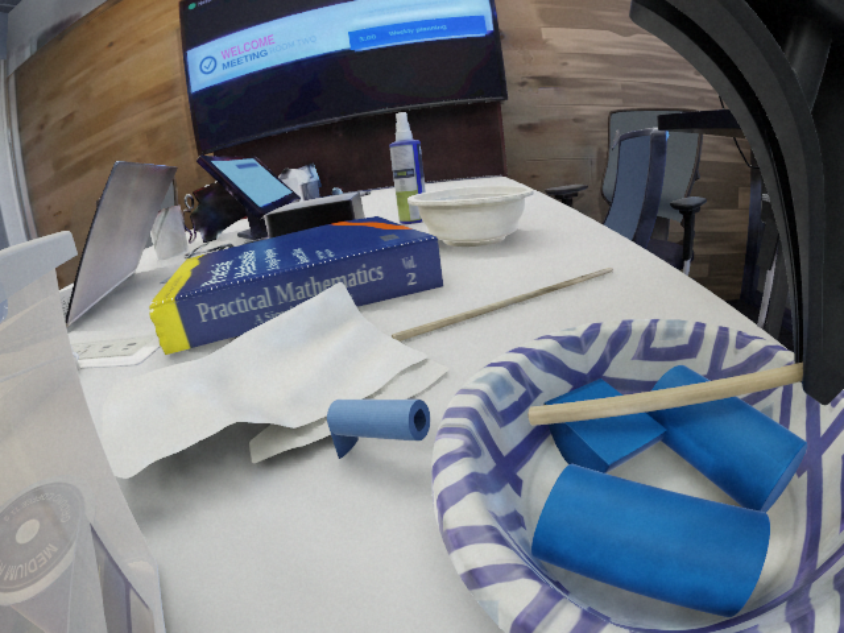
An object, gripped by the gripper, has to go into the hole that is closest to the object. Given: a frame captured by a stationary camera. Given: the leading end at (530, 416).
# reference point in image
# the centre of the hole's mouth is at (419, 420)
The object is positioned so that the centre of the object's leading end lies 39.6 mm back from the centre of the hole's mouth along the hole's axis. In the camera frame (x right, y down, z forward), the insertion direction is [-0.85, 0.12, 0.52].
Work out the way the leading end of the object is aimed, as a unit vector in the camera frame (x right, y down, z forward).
[-0.83, 0.19, 0.52]
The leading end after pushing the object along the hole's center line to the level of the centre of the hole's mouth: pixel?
(423, 417)
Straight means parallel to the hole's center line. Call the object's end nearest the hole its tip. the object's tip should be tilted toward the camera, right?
yes
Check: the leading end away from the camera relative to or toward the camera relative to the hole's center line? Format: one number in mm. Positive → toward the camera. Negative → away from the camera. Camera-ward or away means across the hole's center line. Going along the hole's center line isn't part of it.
-2.2
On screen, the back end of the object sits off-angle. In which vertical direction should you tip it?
Down
